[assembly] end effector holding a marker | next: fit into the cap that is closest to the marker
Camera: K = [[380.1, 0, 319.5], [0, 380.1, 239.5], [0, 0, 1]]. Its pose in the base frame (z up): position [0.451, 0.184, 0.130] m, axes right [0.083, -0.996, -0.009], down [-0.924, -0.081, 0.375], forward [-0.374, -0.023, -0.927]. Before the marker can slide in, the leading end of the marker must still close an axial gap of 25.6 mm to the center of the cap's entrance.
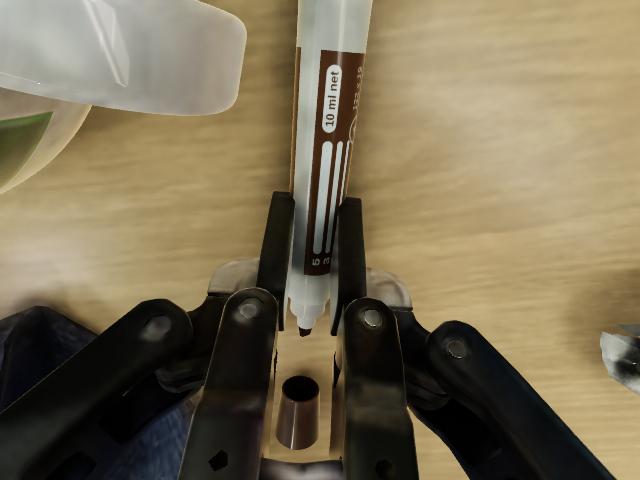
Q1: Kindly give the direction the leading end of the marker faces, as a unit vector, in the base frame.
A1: [-1.00, 0.01, -0.10]

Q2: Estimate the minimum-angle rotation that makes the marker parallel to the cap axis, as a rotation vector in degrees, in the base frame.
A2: [0, 6, 0]

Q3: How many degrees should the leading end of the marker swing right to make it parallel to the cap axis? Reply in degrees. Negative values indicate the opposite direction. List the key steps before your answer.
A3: Leading end at (305, 336)
50 mm back along its center line: (316, 215)
If it were straight, that would be at (316, 210)
The difference has a component of 1.0 px right
At about 3.1 px/mm, that's 1.0 / 3.1 = 0.3 mm
Its tail end leans asin(0.3 / 50) = 0° that way
So: 0

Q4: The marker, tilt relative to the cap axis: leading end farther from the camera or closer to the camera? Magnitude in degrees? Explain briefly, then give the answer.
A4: If it were straight, the marker would be seen about 54° from end-on
It's seen about 48° from end-on
Its tail end leans 54 - 48 = 6° closer to the camera, so its leading end points farther from the camera
So: 6 deg farther
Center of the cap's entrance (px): (300, 388)
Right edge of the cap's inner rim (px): (318, 389)
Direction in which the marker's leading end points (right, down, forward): [-0.09, 0.88, 0.46]
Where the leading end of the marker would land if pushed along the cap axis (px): (301, 389)
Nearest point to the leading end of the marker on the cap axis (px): (305, 335)
